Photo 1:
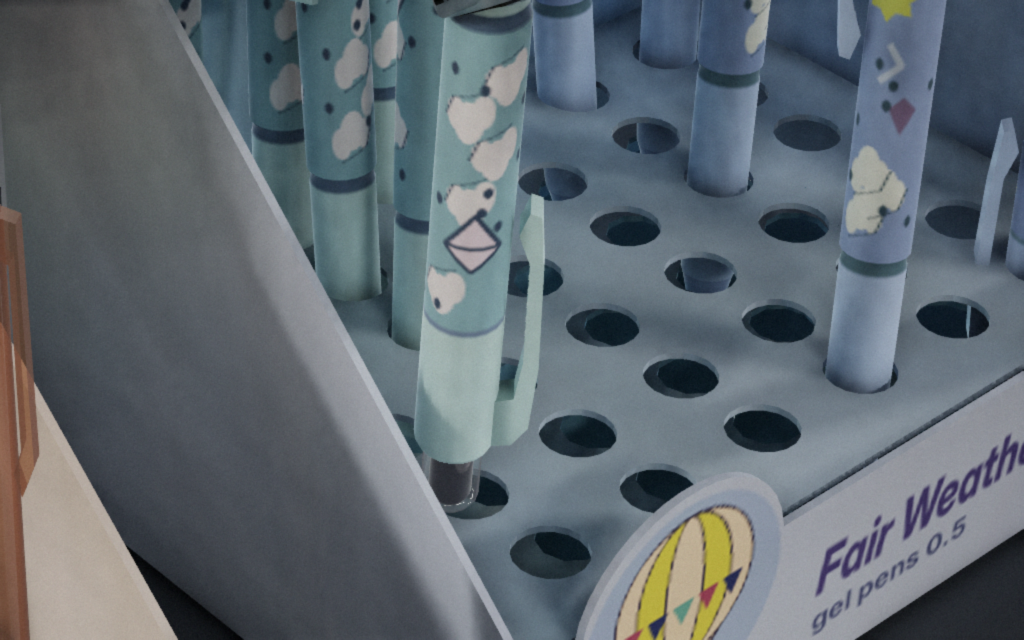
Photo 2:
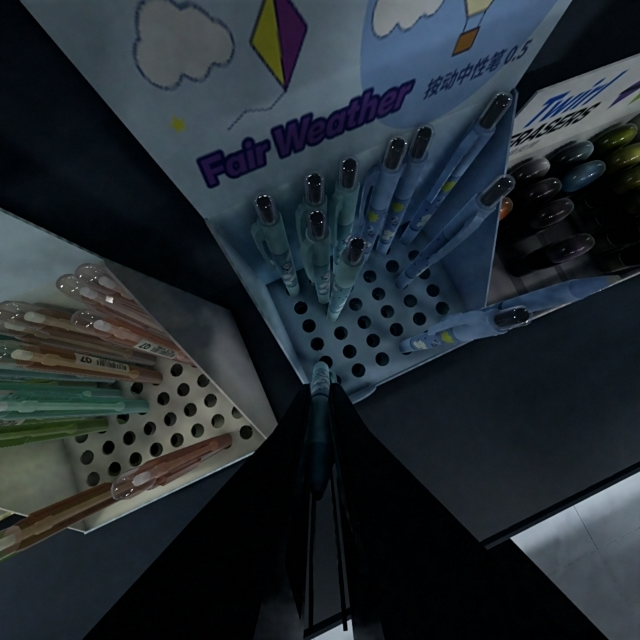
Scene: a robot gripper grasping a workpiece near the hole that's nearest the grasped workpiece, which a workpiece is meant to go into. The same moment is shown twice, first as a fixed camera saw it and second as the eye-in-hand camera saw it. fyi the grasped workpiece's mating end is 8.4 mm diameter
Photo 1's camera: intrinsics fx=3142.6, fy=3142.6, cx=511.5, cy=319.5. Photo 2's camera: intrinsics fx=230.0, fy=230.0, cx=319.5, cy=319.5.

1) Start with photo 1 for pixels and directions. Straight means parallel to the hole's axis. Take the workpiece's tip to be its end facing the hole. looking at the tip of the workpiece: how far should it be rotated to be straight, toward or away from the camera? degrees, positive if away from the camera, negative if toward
-6°

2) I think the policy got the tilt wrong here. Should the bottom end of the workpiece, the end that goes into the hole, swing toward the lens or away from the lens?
toward

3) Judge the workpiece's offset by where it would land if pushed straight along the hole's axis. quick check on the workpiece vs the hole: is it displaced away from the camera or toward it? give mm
toward the camera, 3.3 mm

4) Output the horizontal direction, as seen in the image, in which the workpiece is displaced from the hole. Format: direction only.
left

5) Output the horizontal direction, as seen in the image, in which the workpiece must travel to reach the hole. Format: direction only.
right

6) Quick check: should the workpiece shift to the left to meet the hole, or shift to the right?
It should shift to the right.

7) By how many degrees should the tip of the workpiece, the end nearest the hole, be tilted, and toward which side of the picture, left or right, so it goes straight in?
2° to the right

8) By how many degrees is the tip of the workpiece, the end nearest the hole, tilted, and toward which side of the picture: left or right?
2° to the left
